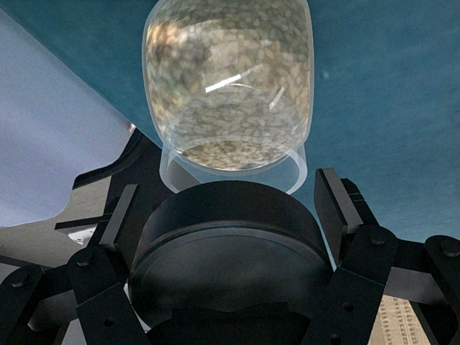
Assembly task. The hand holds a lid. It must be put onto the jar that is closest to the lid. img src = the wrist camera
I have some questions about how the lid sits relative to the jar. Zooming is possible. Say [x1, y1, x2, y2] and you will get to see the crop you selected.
[90, 75, 360, 345]
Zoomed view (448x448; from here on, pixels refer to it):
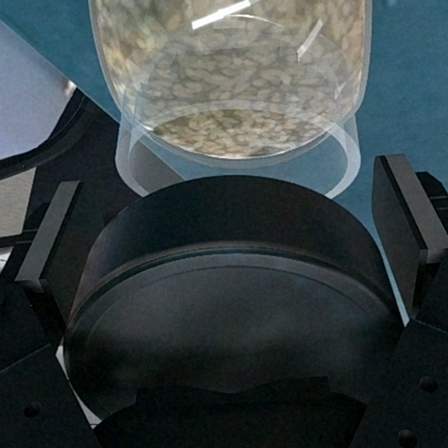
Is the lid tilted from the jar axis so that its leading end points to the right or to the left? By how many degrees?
Left, 1 deg
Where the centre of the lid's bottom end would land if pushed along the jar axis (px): (235, 170)
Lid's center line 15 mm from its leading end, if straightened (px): (234, 367)
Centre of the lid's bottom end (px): (234, 295)
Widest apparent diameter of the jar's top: 244 px
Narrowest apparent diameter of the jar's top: 118 px
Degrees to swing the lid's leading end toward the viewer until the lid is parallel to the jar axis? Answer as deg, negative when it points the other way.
27
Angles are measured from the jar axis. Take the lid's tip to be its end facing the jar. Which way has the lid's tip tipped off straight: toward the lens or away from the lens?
Away from the lens, by 27°.
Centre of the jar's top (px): (237, 171)
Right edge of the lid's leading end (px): (383, 294)
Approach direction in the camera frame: [0.01, -0.87, 0.49]
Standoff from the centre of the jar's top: 31 mm
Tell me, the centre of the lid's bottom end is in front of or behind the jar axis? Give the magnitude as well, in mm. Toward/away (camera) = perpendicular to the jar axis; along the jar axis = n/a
In front, 1 mm
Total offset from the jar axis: 1 mm
